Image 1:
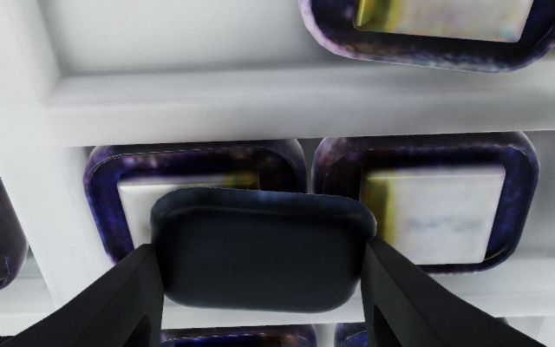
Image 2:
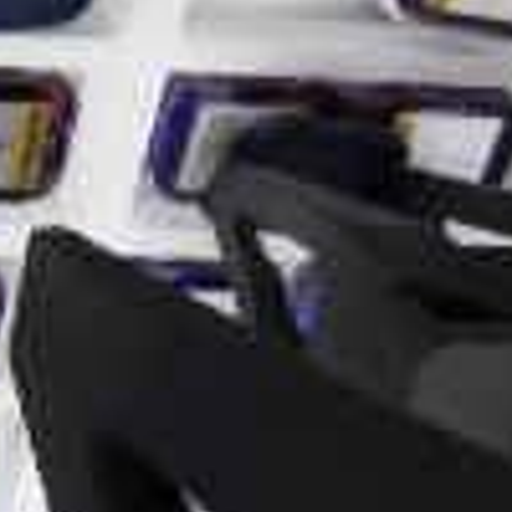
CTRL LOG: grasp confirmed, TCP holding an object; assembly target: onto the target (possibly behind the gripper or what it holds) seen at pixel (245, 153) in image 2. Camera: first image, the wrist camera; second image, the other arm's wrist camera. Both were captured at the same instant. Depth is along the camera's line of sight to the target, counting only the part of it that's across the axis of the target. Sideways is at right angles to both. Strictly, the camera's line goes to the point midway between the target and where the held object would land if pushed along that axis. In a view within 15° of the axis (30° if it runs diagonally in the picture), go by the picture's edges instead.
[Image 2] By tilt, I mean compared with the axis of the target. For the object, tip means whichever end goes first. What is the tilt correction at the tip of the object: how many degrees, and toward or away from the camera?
5° away from the camera
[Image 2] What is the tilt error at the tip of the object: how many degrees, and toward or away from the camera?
5° toward the camera
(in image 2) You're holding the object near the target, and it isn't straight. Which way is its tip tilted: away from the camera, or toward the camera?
toward
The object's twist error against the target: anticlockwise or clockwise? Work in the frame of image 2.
The twist error is clockwise.
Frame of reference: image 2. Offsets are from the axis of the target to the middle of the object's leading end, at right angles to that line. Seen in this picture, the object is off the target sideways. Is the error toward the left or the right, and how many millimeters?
Toward the right, 7 mm
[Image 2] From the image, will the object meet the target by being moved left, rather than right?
Yes
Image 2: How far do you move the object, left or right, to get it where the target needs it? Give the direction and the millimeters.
7 mm left
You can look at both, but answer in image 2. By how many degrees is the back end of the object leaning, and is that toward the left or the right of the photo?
5°, toward the left.
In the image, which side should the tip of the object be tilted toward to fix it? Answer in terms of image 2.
Left
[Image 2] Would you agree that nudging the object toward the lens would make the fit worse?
No
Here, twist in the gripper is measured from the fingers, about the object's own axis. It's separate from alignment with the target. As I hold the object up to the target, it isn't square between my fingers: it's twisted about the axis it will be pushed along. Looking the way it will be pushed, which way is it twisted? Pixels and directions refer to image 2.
Clockwise
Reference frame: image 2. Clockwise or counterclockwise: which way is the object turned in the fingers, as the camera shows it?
clockwise
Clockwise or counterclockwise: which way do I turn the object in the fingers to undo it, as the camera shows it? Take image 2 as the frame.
counterclockwise
